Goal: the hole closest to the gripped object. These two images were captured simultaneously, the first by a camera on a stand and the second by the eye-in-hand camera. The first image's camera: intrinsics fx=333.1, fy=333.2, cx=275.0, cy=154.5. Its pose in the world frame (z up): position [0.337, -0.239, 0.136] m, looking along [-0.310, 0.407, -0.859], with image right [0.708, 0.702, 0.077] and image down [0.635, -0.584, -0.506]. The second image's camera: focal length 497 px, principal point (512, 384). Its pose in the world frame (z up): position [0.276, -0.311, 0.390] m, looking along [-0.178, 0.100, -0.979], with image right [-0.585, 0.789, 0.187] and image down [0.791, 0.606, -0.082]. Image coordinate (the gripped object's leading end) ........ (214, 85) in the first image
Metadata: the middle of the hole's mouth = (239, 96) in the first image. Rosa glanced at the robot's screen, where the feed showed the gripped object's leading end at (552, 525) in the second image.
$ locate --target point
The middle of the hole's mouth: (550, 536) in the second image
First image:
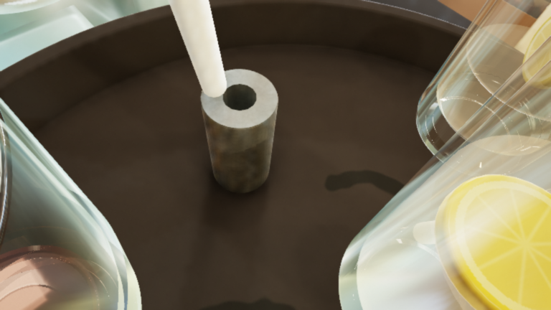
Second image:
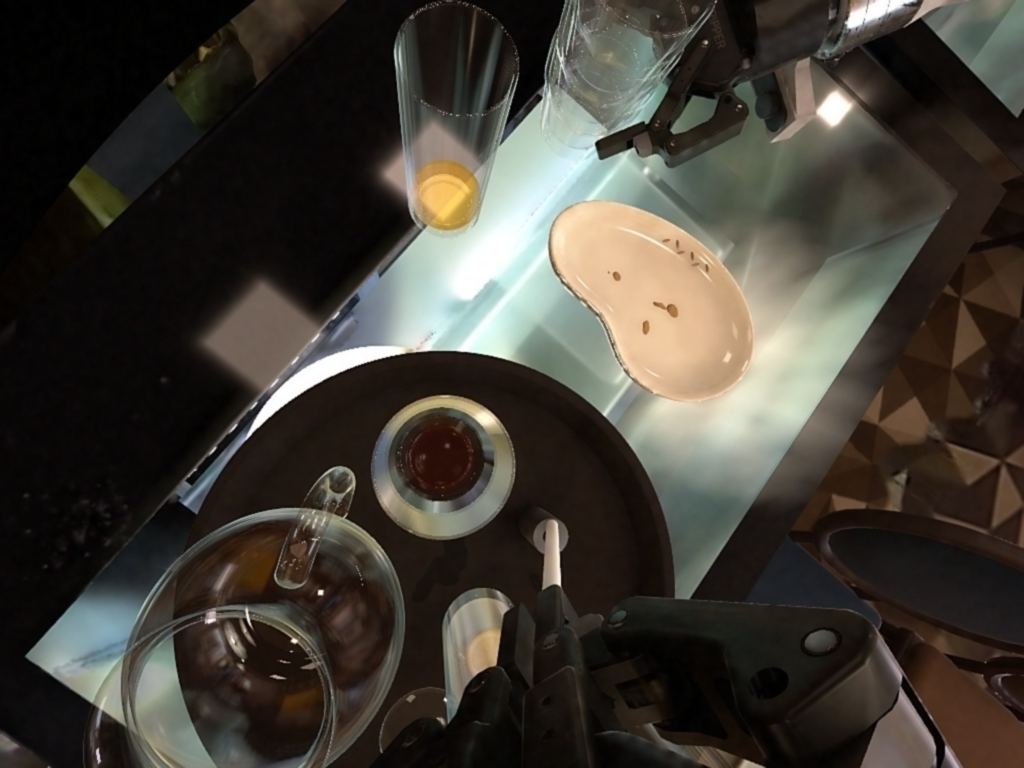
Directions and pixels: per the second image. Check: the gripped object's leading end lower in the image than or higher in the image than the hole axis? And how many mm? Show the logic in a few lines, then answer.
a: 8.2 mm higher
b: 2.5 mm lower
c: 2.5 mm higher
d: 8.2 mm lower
Leading end at (552, 525), hole at (550, 536)
Gap along the axis ≈ 3.2 mm
Pushed straight in, it lands at (550, 524)
Its miss has a component of 12.1 px up in the image
Scale that way ≈ 1.48 px/mm
Offset = 12.1 / 1.48 = 8.2 mm
Answer: a

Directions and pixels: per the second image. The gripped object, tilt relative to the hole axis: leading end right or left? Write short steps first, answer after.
Leading end at (552, 525)
50 mm back along its center line: (552, 543)
If it were straight, that would be at (574, 542)
The difference has a component of 21.9 px left
At about 1.65 px/mm, that's 21.9 / 1.65 = 13.3 mm
Its back end leans asin(13.3 / 50) = 15° that way, so its leading end points right
Answer: right

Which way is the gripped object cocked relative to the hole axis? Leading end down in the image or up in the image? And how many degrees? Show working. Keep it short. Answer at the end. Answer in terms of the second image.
Leading end at (552, 525)
50 mm back along its center line: (552, 543)
If it were straight, that would be at (574, 542)
The difference has a component of 0.3 px down in the image
At about 1.75 px/mm, that's 0.3 / 1.75 = 0.2 mm
Its back end leans asin(0.2 / 50) = 0° that way
Answer: 0°
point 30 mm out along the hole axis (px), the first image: (237, 17)
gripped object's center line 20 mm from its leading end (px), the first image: (203, 50)
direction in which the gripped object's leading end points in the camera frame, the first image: [-0.04, 0.26, 0.96]
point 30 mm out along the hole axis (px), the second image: (563, 547)
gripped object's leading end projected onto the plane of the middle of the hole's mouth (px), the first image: (215, 92)

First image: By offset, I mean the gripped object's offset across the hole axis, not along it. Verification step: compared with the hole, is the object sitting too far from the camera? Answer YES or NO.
YES

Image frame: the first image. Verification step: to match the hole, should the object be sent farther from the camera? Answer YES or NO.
NO

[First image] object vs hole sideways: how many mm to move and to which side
7.8 mm, right

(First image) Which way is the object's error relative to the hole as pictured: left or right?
Left
